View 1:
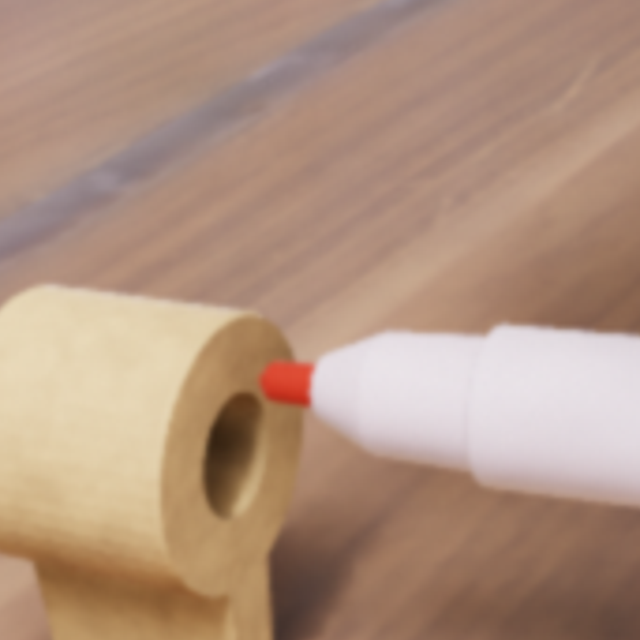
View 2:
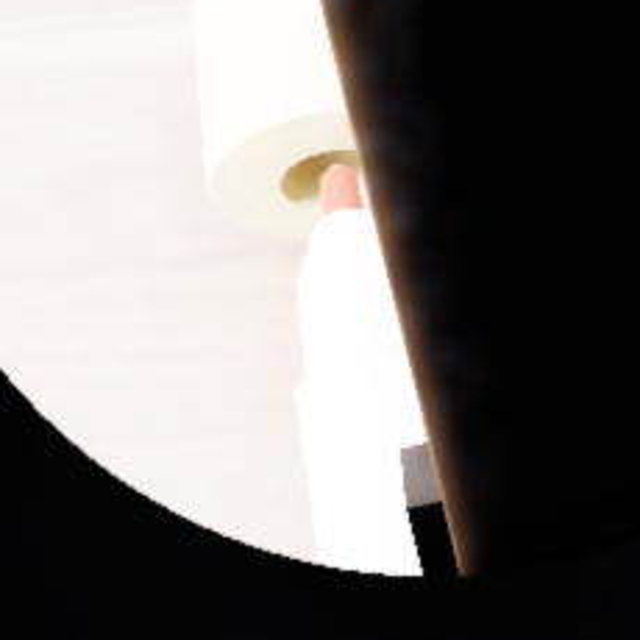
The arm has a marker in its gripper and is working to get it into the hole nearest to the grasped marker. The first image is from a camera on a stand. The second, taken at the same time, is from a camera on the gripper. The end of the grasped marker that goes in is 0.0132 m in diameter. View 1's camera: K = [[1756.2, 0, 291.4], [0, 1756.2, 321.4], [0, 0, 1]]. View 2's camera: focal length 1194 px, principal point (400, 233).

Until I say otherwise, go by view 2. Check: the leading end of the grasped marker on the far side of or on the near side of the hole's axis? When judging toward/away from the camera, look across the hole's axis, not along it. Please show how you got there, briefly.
View 2: leading end at (335, 163), hole at (338, 180)
View 1: leading end at (256, 379), hole at (236, 455)
Let g be the gap along the axis, d the offset away from view 2's camera, and s the offset to the right in view 2
s ≈ 0.0 mm
In view 2 it looks -2.0 mm out along the axis: 0.87 g + 0.5 d = -2.0
In view 1 it looks -8.5 mm across the axis (down is positive): 0.88 d - 0.47 s = -8.5
Solving: g = 3.3 mm, d = -9.7 mm
Final answer: Near side

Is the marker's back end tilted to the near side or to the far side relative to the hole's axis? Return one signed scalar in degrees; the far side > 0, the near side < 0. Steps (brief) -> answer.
If it were straight, the marker would be seen about 59° from end-on
It's seen about 58° from end-on
Its back end leans 59 - 58 = 1° to the near side, so its leading end points to the far side
Final answer: -1

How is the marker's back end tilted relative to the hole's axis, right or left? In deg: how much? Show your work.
Leading end at (335, 163)
30 mm back along its center line: (378, 406)
If it were straight, that would be at (369, 410)
The difference has a component of 9.1 px right
At about 9.67 px/mm, that's 9.1 / 9.67 = 0.9 mm
Its back end leans asin(0.9 / 30) = 2° that way, so its leading end points left
Final answer: Right, 2 degrees
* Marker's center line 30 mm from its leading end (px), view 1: (520, 408)
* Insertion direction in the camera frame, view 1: [-0.88, -0.12, 0.46]
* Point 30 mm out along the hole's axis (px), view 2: (369, 410)
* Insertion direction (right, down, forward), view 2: [-0.14, -0.88, 0.45]
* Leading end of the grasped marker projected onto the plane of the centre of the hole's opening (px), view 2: (332, 139)
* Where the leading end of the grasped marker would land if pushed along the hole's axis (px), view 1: (230, 375)
